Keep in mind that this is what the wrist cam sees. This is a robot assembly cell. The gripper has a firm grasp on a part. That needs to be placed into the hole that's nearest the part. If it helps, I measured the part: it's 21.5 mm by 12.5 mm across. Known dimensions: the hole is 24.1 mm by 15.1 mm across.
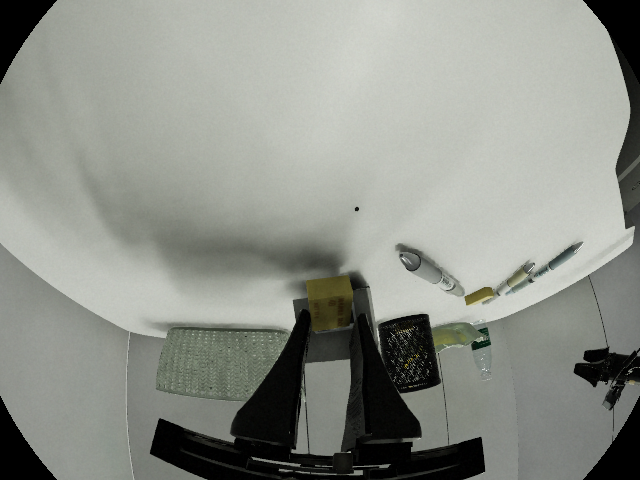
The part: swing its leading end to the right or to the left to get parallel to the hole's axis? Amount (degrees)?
Right, 9°
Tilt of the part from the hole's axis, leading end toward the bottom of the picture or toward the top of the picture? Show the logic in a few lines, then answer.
Leading end at [329, 320]
30 mm back along its center line: [329, 289]
If it were straight, that would be at [315, 328]
The difference has a component of 38.2 px toward the top of the picture
At about 2.09 px/mm, that's 38.2 / 2.09 = 18.3 mm
Its tail end leans asin(18.3 / 30) = 38° that way, so its leading end points toward the bottom of the picture
Final answer: Down
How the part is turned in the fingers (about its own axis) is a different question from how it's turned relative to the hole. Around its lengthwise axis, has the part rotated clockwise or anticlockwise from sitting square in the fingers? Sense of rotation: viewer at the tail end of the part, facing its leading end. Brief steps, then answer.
Across its leading end, its midline runs from [311, 323] to [347, 317]
Square in the fingers, that would run from [311, 319] to [348, 320]
So it's rolled about 12° anticlockwise
Final answer: Anticlockwise
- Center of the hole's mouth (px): [333, 318]
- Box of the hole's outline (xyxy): [313, 303, 355, 332]
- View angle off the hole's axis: 13°
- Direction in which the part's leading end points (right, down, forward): [0.03, 0.75, 0.66]
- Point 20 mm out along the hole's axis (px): [326, 322]
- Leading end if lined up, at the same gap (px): [330, 320]
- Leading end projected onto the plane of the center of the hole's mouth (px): [333, 318]
